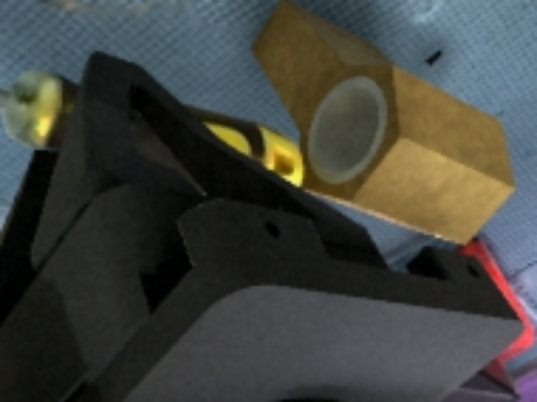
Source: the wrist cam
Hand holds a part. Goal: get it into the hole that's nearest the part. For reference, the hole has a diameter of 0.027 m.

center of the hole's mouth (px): (345, 129)
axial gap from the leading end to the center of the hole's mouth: 2.8 mm

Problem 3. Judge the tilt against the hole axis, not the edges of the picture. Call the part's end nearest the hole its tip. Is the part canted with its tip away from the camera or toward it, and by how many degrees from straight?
Tip away from the camera, 6°
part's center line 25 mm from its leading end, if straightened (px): (223, 149)
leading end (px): (289, 174)
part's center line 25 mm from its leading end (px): (225, 158)
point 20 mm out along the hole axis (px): (292, 106)

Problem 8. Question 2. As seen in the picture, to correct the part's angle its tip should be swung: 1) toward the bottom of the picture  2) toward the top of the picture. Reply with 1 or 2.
1

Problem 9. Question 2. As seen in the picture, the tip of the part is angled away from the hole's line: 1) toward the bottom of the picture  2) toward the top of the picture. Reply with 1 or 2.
2
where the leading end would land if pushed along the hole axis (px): (296, 177)
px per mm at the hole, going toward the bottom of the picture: 3.4
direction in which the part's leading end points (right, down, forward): [0.78, 0.23, 0.58]

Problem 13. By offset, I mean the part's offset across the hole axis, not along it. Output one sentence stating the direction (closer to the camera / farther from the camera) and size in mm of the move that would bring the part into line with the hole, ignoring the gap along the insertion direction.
Move it 13.0 mm closer to the camera.
